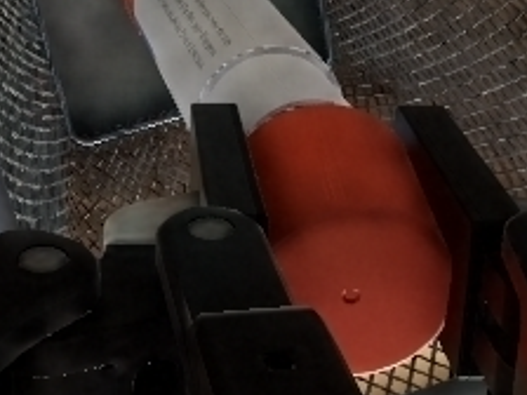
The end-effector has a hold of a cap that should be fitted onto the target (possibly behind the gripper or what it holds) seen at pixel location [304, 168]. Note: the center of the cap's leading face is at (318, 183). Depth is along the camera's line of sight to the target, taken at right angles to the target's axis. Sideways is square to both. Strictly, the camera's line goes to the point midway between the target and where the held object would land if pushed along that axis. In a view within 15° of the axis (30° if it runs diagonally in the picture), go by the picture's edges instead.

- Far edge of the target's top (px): (341, 221)
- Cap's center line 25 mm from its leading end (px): (350, 292)
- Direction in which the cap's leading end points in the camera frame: [0.02, -0.39, 0.92]
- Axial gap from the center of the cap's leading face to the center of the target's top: 8 mm
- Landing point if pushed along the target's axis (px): (302, 160)
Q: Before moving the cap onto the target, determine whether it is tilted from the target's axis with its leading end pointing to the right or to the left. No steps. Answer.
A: Right
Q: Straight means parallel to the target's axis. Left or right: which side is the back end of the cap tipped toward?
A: Left
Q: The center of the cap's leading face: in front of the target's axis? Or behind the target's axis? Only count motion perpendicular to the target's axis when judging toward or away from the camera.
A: In front
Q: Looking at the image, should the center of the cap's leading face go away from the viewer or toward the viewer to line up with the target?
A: Away
